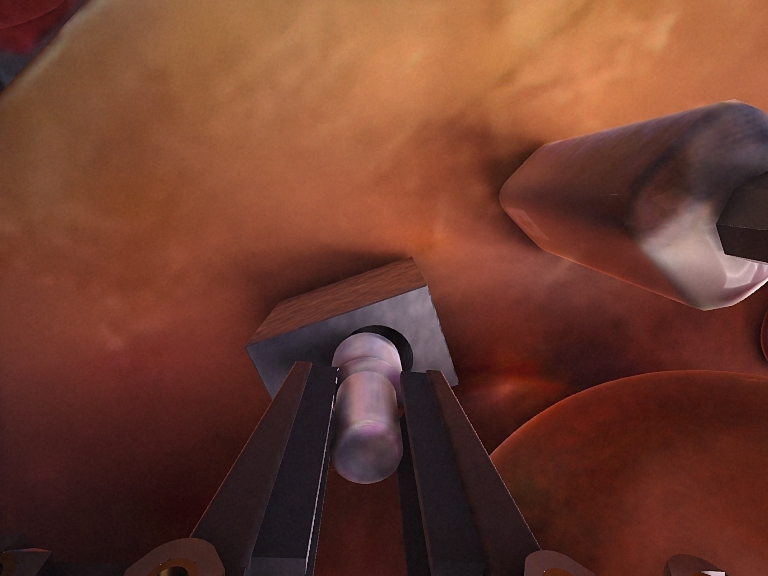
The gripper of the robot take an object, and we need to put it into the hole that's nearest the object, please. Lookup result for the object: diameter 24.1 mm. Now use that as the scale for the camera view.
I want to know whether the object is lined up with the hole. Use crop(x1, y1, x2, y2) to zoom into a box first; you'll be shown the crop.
crop(240, 250, 470, 480)
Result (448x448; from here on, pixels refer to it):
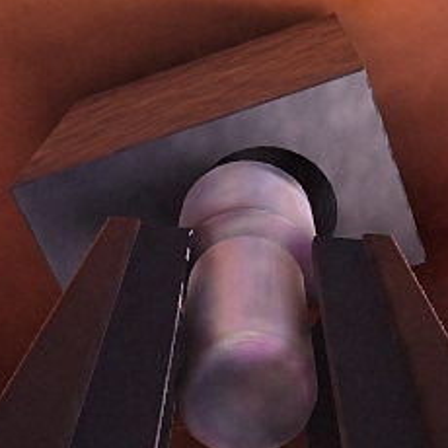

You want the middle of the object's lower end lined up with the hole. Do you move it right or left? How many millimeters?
Right, 3 mm

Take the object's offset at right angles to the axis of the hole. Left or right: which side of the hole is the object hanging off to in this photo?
left

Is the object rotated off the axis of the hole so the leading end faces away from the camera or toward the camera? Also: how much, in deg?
Away, 1 deg

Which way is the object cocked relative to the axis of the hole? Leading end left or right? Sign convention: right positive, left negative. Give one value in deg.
-1

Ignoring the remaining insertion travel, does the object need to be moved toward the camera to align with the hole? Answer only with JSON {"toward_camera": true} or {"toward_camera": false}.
{"toward_camera": true}

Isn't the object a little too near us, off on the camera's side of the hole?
No

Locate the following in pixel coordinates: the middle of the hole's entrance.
[264, 214]

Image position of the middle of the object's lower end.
[246, 218]

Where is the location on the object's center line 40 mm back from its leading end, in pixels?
[246, 367]

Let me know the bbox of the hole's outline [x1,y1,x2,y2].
[191, 146, 337, 278]

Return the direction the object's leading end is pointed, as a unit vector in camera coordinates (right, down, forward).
[-0.05, -0.27, 0.96]

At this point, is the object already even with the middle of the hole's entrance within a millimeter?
Yes

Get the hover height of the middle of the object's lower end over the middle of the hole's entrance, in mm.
0 mm

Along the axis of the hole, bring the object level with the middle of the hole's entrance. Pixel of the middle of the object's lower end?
[246, 217]

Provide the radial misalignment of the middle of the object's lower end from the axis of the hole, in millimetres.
3 mm

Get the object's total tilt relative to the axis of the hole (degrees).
1 deg
